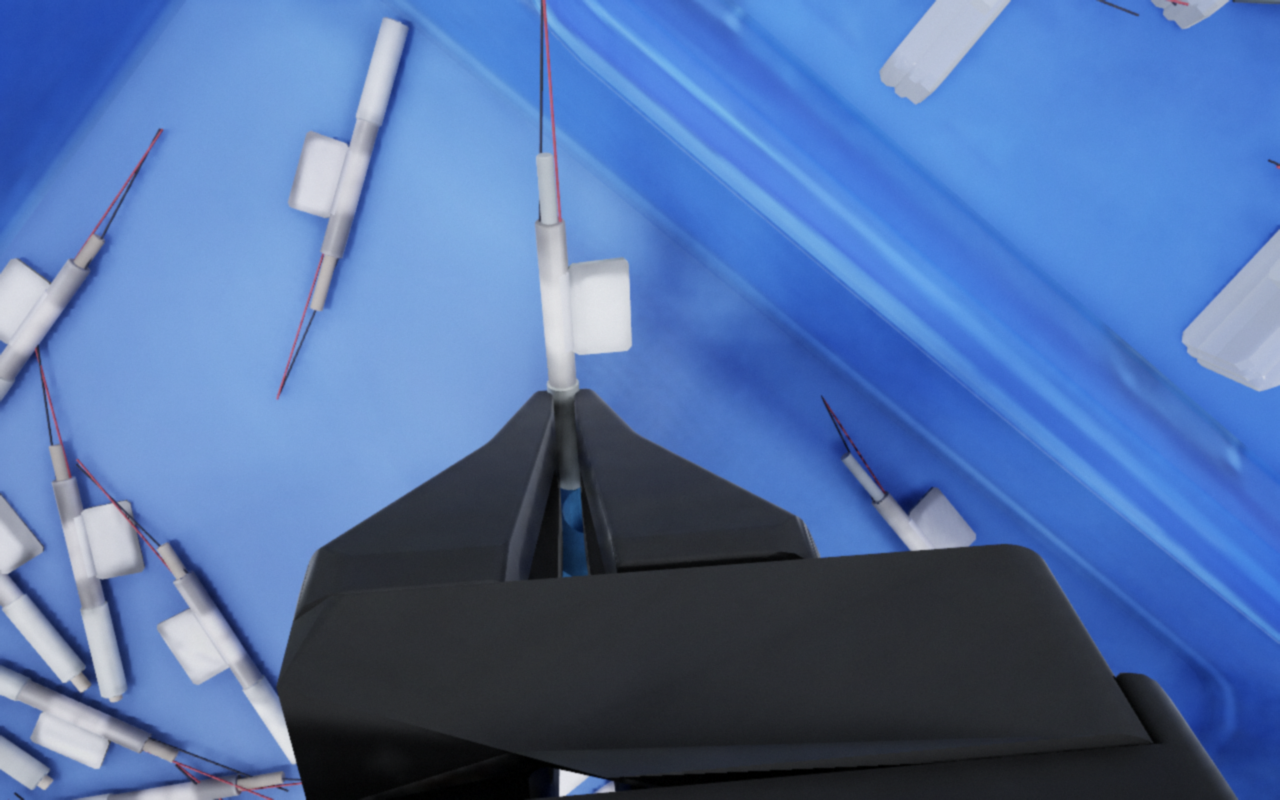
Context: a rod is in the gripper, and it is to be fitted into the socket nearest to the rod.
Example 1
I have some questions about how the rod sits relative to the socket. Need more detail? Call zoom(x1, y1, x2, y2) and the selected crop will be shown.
zoom(410, 310, 710, 610)
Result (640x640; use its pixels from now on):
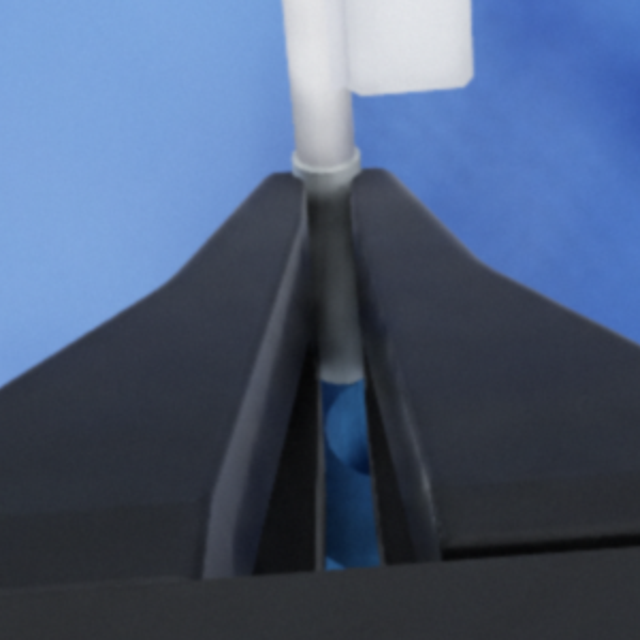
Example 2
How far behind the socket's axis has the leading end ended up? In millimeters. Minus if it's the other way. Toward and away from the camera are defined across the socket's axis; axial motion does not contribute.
+3.3
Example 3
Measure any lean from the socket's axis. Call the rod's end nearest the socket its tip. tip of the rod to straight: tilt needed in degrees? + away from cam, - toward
+13°
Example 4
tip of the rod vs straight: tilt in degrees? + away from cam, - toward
-13°
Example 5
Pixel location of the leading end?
[342, 367]
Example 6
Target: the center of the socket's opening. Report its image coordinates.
[393, 424]
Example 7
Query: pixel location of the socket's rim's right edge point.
[462, 419]
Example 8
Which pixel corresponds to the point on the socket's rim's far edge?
[389, 372]
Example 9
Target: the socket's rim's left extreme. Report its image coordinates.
[324, 429]
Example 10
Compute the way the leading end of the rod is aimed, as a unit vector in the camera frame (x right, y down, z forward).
[0.03, 0.85, 0.53]
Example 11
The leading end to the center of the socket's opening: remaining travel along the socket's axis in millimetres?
3.6 mm
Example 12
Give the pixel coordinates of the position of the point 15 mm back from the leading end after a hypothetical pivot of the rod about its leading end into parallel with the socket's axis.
[332, 238]
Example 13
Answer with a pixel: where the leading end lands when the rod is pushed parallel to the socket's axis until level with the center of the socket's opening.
[345, 396]
